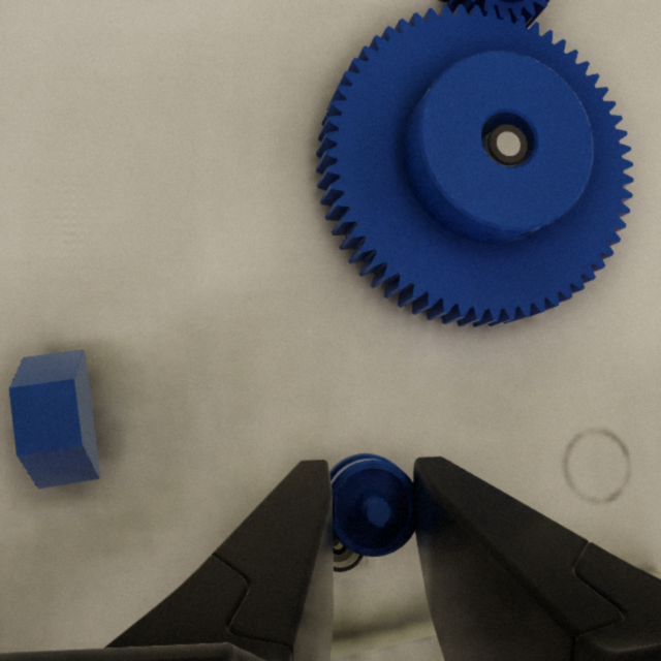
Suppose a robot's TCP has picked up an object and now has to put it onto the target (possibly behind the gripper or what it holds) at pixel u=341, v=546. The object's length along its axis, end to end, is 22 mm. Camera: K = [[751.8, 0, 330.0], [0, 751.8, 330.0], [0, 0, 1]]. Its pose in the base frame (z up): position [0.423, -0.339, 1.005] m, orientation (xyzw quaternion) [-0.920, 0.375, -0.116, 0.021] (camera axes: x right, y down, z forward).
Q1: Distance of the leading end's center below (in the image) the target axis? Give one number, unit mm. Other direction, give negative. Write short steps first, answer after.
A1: Leading end at [364, 499], target at [341, 546]
Gap along the axis ≈ 2.7 mm
Pushed straight on, it lands at [361, 497]
Its miss has a component of 47.9 px toward the top of the picture
Scale that way ≈ 6.23 px/mm
Offset = 47.9 / 6.23 = 7.7 mm
Answer: -7.7
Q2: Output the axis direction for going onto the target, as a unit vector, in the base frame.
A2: [0.00, 0.00, -1.00]
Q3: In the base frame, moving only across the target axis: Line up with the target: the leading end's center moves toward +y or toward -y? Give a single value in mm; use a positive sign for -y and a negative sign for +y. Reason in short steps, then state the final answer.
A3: Move to the right ≈ -3.4 mm, along [0.71, -0.71, 0.00]
Move toward the bottom of the picture ≈ 7.7 mm, along [-0.71, -0.71, 0.00]
y: -3.4 × -0.71 + 7.7 × -0.71 = -3.1 mm
Answer: 3.1
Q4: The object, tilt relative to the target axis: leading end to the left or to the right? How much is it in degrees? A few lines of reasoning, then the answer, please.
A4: Leading end at [364, 499]
20 mm back along its center line: [376, 511]
If it were straight, that would be at [400, 512]
The difference has a component of 22.9 px to the left
At about 7.1 px/mm, that's 22.9 / 7.1 = 3.2 mm
Its tail end leans asin(3.2 / 20) = 9° that way, so its leading end points to the right
Answer: right, 9°
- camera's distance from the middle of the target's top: 12.8 cm
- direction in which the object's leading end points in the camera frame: [-0.04, 0.14, 0.99]
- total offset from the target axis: 8.4 mm
